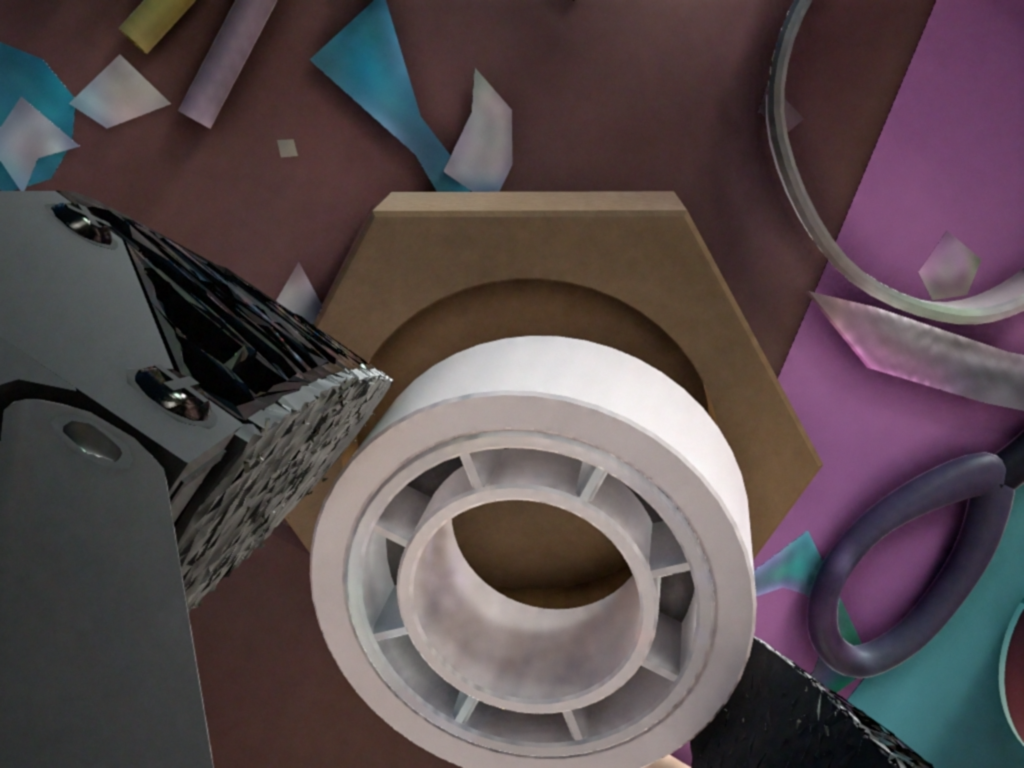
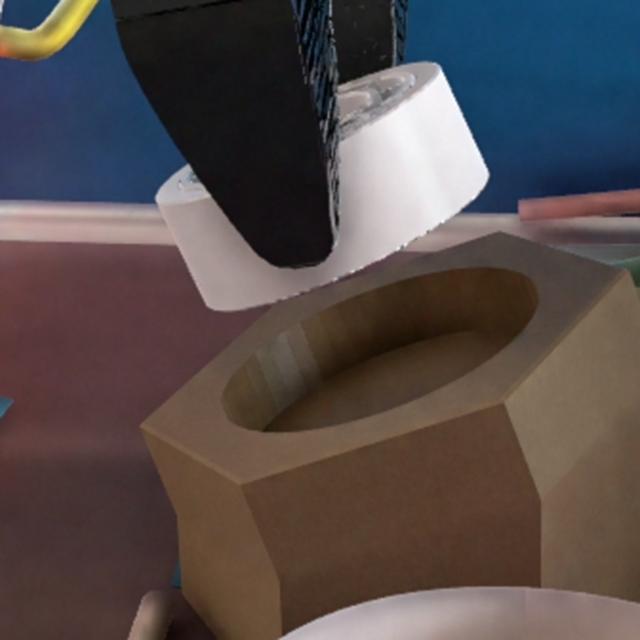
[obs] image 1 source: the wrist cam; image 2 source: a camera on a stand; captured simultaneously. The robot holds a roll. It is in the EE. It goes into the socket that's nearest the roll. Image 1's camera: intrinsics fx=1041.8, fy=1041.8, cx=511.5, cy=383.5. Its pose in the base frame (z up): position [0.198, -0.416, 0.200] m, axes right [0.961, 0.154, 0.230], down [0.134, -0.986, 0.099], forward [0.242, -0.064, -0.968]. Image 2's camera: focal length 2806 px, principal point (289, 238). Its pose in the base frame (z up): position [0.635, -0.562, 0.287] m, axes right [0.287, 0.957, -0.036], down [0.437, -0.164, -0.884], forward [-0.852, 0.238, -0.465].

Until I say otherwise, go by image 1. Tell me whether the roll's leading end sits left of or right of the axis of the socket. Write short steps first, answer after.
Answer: Leading end at (548, 521), socket at (529, 463)
Gap along the axis ≈ 21.0 mm
Pushed straight in, it lands at (550, 459)
Its miss has a component of 20.6 px right
Scale that way ≈ 6.58 px/mm
Offset = 20.6 / 6.58 = 3.1 mm
=> right
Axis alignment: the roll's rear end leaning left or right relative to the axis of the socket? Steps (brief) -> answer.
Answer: Leading end at (548, 521)
20 mm back along its center line: (525, 602)
If it were straight, that would be at (547, 599)
The difference has a component of 21.9 px left
At about 8.71 px/mm, that's 21.9 / 8.71 = 2.5 mm
Its rear end leans asin(2.5 / 20) = 7° that way, so its leading end points right
=> left
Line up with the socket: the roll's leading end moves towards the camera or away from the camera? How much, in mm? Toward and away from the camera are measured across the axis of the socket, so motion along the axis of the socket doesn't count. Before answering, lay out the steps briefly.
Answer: Image 1: leading end at (548, 521), socket at (529, 463)
Image 2: leading end at (347, 238), socket at (378, 346)
Let g be the gap along the axis, d the offset away from image 1's camera, and s the offset to the right in image 1
s ≈ 3.1 mm
In image 1 it looks 7.5 mm out along the axis: 0.39 g + 0.92 d - 0.02 s = 7.5
In image 2 it looks 18.7 mm out along the axis: 0.94 g - 0.1 d - 0.33 s = 18.7
Solving: g = 20.9 mm, d = -0.6 mm
=> away, 0.6 mm
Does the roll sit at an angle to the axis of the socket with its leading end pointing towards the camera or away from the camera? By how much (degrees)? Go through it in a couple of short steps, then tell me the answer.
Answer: Leading end at (548, 521)
20 mm back along its center line: (525, 602)
If it were straight, that would be at (547, 599)
The difference has a component of 4.9 px away from the camera
At about 7.66 px/mm, that's 4.9 / 7.66 = 0.6 mm
Its rear end leans asin(0.6 / 20) = 2° that way, so its leading end points towards the camera
=> towards, 2°
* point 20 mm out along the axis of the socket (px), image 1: (525, 522)
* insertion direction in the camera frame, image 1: [0.04, -0.32, 0.95]
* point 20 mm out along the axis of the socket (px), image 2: (338, 242)
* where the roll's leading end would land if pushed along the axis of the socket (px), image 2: (390, 348)
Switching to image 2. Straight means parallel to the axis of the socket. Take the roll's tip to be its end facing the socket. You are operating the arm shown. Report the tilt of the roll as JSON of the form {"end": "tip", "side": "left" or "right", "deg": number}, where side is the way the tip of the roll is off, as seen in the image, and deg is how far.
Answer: {"end": "tip", "side": "right", "deg": 4}
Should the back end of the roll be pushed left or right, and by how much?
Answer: Right, 4°
